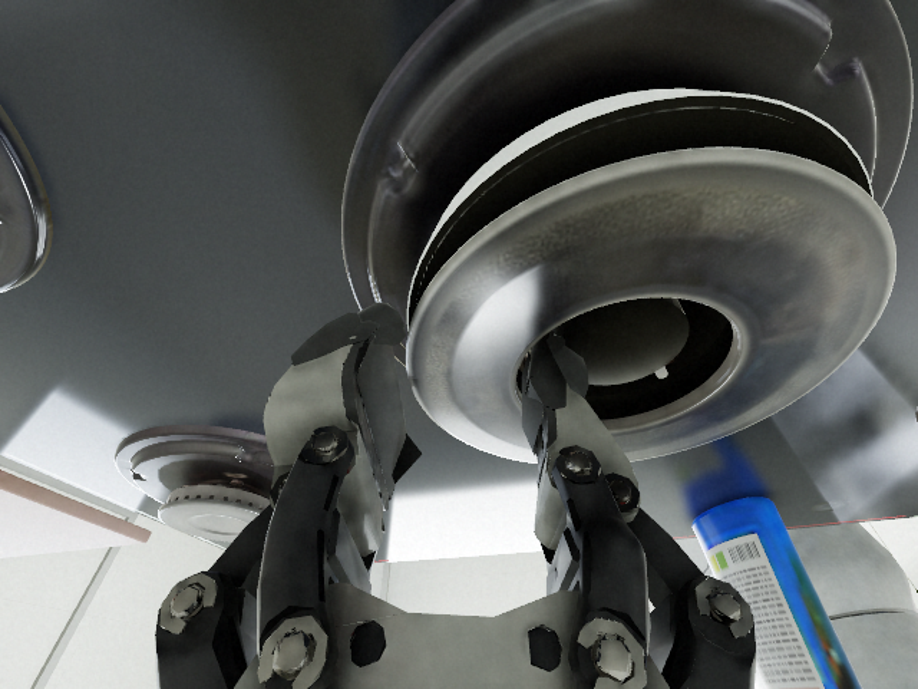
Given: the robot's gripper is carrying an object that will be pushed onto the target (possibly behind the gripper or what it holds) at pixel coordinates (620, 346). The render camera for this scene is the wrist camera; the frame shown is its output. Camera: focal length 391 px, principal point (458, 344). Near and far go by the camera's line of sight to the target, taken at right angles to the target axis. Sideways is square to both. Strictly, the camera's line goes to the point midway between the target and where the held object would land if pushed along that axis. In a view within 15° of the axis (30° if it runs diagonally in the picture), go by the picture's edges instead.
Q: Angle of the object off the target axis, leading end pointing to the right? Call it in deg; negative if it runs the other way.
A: 1
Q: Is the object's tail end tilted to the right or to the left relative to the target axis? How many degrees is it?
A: left, 1°
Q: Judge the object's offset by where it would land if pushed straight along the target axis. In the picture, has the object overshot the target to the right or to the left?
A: It has overshot to the left.
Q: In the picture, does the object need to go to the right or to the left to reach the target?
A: It needs to go to the right.
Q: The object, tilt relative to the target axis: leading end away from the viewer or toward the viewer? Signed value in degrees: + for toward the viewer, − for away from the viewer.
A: 1
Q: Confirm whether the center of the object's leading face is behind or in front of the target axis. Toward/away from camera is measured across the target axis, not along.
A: behind
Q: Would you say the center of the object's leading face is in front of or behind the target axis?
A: behind
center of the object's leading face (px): (617, 366)
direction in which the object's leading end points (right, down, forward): [0.00, -0.74, 0.67]
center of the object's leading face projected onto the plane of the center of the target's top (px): (615, 360)
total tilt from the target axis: 2°
